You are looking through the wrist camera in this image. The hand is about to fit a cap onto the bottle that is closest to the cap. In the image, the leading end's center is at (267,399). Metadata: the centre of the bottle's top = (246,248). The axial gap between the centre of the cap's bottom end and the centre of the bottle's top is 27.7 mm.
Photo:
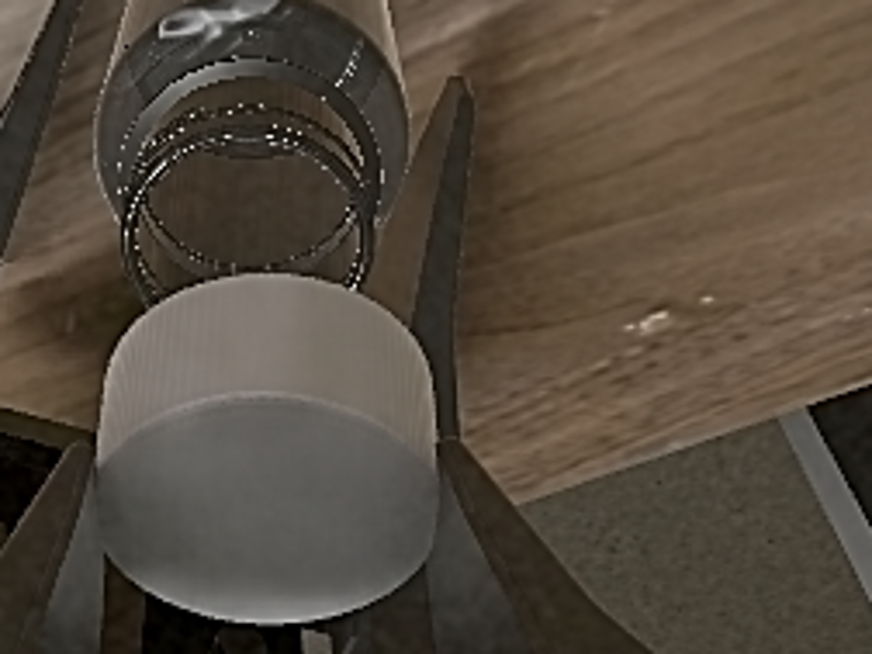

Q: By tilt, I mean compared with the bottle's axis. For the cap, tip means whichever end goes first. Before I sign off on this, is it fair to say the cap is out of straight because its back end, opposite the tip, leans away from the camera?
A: Yes
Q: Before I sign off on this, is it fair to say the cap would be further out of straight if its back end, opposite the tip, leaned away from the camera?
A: Yes
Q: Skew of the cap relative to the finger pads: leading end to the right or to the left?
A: right
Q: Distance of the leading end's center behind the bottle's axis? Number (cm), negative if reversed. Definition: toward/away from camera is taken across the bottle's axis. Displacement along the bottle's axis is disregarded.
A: 0.43
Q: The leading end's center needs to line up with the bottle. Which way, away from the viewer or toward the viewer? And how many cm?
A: toward, 0.43 cm
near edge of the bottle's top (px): (249,126)
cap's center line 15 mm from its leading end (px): (264,498)
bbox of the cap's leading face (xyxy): [105, 273, 432, 505]
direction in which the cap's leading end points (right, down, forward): [0.07, -0.73, 0.68]
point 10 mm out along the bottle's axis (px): (245,288)
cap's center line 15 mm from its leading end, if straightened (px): (265,482)
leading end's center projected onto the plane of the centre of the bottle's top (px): (268,277)
